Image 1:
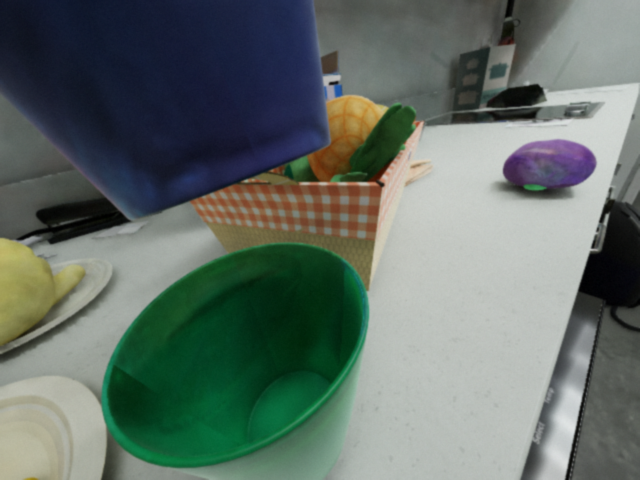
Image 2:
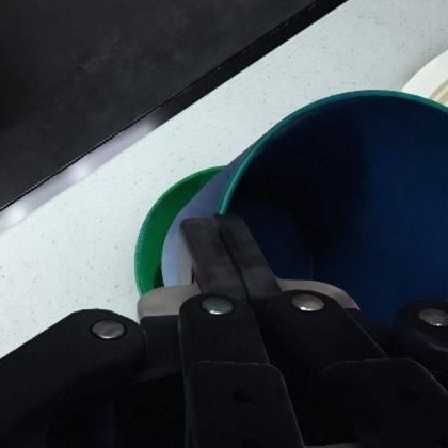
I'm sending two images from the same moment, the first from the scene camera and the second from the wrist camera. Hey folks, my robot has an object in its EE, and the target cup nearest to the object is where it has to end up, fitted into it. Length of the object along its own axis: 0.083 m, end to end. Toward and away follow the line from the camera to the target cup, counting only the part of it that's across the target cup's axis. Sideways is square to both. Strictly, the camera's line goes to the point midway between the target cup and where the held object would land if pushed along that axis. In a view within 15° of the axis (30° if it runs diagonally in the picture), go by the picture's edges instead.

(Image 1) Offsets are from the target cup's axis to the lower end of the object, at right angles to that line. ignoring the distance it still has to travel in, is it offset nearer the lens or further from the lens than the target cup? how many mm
further from the lens, 1.9 mm
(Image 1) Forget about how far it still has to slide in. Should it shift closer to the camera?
Yes
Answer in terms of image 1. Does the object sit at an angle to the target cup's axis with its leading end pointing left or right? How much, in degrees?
7° right
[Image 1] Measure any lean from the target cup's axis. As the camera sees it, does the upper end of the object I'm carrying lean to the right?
No
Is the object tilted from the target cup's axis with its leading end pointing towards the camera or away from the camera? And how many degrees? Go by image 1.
12° towards
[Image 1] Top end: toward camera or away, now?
away
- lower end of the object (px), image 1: (239, 179)
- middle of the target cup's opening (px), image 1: (246, 305)
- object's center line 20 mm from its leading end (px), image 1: (200, 96)
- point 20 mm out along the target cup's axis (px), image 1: (225, 255)
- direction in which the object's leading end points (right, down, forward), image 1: [0.33, 0.87, 0.36]
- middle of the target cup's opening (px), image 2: (240, 266)
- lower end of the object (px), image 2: (238, 264)
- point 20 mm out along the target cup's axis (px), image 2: (252, 258)
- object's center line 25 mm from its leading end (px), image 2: (271, 265)
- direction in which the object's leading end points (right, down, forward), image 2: [-0.13, 0.08, 0.99]
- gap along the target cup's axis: 39.3 mm
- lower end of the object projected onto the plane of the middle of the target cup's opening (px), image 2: (216, 279)
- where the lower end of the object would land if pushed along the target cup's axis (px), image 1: (275, 289)
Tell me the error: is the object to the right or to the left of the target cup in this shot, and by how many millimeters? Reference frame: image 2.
To the left, 9.3 millimeters
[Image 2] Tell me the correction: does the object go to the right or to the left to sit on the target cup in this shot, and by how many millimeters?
To the right, 9.3 millimeters
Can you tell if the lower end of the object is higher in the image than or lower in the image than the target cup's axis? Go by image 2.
lower
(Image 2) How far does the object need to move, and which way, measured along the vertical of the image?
5.0 mm toward the top
